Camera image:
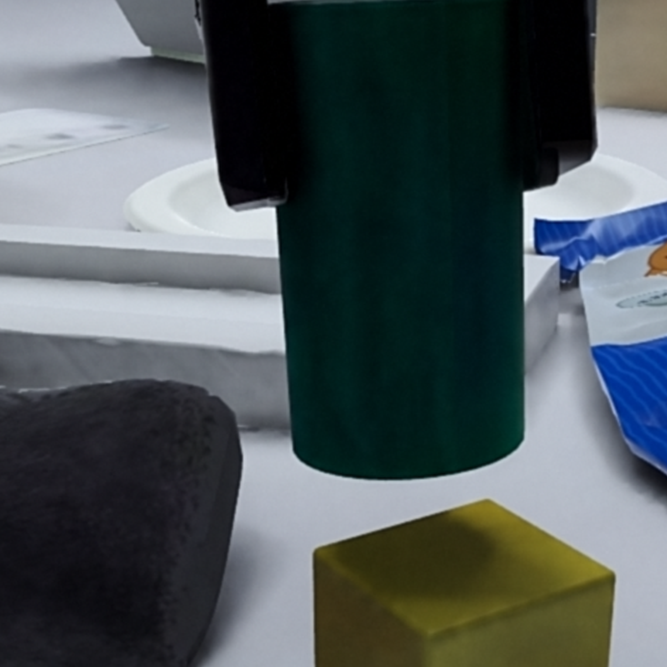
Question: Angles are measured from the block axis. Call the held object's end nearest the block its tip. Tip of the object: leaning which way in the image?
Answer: Right
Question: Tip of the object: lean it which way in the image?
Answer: Left
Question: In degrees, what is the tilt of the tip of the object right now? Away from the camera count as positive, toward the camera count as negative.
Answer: -4°
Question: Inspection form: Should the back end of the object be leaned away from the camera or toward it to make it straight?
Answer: The back end should be leaned 4° toward the camera.
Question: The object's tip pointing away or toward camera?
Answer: toward
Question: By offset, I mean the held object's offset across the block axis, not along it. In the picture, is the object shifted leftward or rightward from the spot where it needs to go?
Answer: It's shifted leftward.
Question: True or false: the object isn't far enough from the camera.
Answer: False
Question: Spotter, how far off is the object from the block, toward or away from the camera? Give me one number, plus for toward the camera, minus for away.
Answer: -6.6 mm
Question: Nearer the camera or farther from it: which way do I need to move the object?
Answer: Nearer the camera.
